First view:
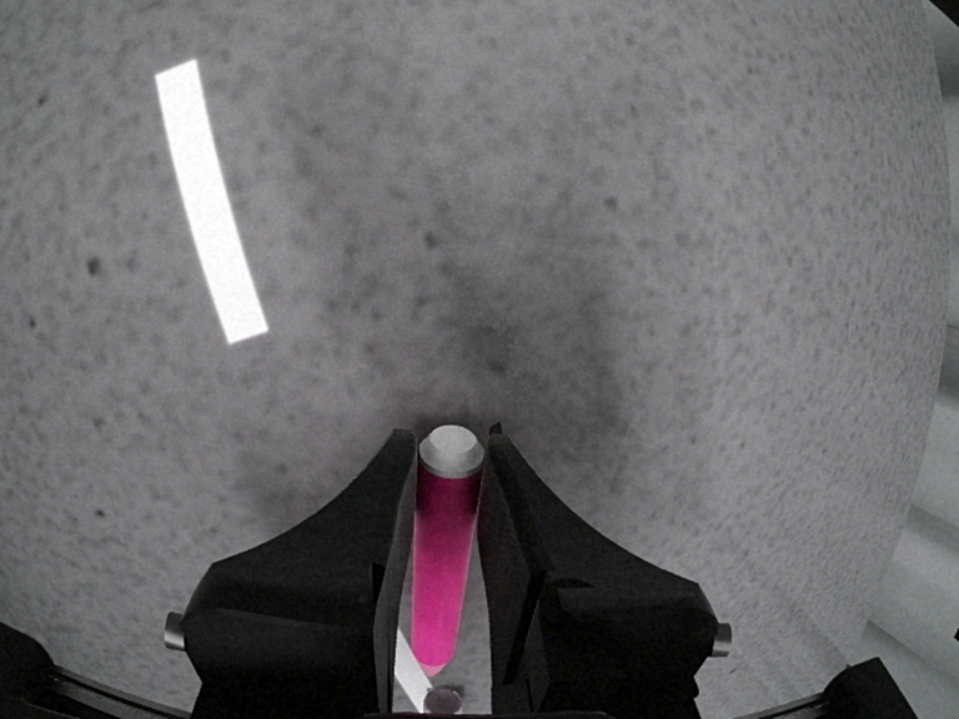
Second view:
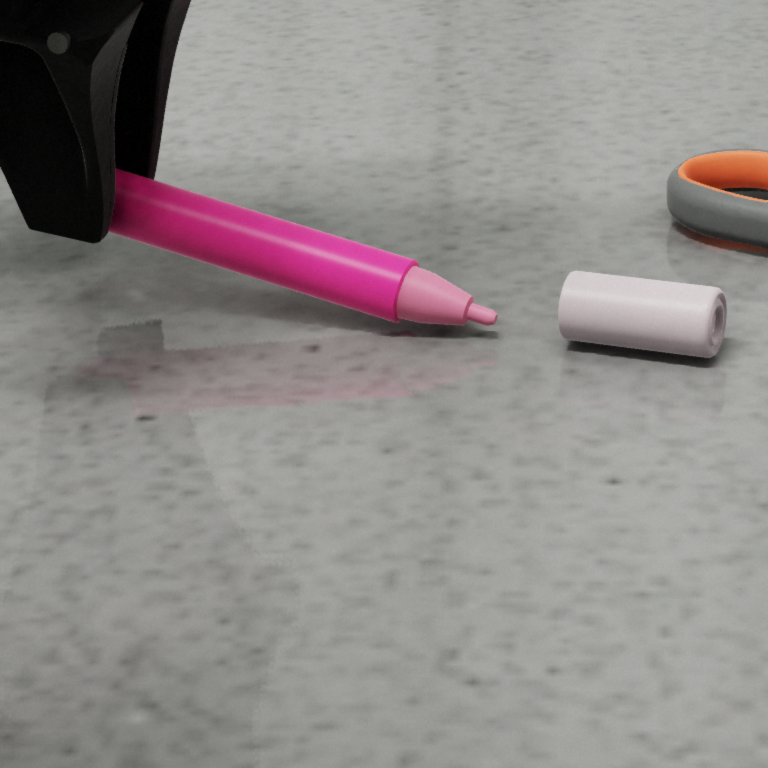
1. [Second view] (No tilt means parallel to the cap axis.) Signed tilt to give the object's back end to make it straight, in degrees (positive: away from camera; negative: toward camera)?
+7°
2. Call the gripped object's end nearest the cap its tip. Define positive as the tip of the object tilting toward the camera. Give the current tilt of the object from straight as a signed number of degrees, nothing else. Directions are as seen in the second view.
-7
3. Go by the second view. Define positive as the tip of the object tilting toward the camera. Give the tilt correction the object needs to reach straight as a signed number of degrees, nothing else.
7
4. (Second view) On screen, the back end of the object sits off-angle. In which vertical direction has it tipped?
Up
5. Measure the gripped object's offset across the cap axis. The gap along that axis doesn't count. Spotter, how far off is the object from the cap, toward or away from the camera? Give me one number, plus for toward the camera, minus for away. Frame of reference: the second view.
+3 mm
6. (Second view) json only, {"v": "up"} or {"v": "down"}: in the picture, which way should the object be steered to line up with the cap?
{"v": "up"}
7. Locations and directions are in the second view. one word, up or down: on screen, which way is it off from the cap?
down
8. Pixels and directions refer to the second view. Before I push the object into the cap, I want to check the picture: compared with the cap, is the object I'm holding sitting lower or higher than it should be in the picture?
lower
